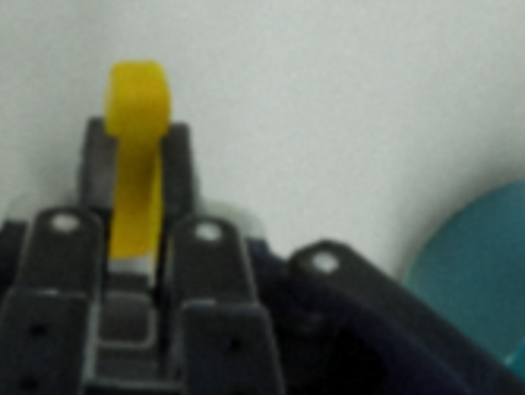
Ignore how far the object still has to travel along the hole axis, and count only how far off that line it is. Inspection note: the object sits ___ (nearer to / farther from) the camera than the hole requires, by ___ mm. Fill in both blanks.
Farther from, 6 mm
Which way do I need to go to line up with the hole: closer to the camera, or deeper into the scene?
Closer to the camera.
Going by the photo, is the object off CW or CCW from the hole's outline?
It's off 8° CCW.
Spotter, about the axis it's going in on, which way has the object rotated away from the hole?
Counterclockwise
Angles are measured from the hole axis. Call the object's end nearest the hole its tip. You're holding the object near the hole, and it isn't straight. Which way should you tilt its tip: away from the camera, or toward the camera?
toward
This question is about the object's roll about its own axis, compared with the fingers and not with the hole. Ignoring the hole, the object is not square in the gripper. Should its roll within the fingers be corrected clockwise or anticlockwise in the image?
Clockwise
